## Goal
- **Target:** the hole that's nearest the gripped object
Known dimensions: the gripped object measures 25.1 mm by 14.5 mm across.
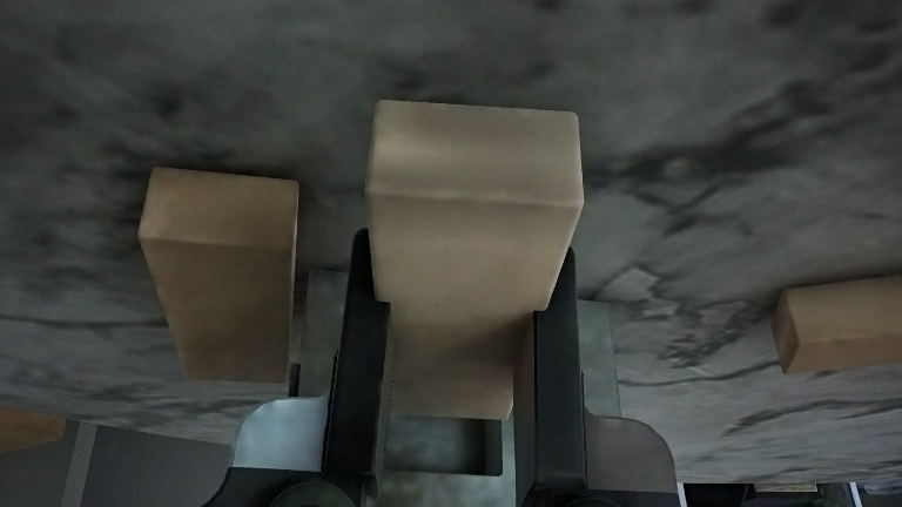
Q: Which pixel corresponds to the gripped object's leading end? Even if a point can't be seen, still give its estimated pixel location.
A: [448, 384]
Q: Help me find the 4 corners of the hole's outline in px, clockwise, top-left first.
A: [369, 379], [500, 390], [502, 476], [363, 468]
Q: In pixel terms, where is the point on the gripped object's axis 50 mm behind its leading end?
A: [463, 259]
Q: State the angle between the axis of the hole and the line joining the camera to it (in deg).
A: 19°
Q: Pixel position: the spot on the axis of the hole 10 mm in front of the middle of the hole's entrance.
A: [446, 414]
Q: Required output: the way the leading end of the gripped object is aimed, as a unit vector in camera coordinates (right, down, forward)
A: [-0.05, 0.53, 0.85]
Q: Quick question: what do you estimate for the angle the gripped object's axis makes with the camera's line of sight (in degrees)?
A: 22°
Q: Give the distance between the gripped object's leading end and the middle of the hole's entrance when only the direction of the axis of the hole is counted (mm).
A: 7.0 mm
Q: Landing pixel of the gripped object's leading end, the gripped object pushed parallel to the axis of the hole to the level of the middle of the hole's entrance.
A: [441, 394]
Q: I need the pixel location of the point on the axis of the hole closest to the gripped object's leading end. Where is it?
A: [442, 418]
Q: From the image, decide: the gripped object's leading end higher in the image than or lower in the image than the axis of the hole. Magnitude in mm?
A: higher, 7.3 mm
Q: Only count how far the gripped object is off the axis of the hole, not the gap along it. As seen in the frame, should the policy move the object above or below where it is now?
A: Below
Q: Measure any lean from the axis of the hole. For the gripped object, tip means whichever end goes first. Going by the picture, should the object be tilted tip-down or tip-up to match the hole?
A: tip-up
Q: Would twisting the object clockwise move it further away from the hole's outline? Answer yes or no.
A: Yes
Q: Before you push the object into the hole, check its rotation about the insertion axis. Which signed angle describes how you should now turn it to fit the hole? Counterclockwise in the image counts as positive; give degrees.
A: +2°
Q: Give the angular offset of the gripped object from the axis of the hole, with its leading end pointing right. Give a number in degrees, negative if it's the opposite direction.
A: 10
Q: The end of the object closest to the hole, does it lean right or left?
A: It leans right.
